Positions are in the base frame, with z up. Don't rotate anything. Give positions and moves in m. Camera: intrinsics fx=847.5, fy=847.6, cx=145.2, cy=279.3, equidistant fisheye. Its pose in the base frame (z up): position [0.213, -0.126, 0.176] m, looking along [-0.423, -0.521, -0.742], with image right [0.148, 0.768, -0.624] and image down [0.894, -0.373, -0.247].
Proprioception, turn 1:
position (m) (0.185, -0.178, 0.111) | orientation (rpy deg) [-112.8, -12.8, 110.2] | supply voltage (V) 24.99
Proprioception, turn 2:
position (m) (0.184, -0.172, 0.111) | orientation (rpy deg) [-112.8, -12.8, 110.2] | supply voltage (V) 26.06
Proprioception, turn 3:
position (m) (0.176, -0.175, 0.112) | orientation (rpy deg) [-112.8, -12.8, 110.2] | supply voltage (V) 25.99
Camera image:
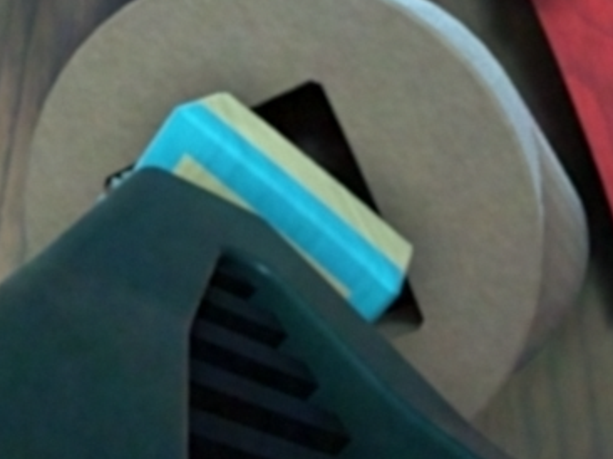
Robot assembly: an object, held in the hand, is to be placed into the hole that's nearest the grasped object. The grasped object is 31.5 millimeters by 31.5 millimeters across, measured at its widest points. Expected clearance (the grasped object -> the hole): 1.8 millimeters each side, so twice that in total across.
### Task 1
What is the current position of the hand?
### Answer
(0.176, -0.175, 0.112)
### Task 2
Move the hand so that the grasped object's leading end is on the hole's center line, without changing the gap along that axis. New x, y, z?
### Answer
(0.176, -0.175, 0.112)
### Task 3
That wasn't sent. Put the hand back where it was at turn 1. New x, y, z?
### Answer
(0.185, -0.178, 0.111)
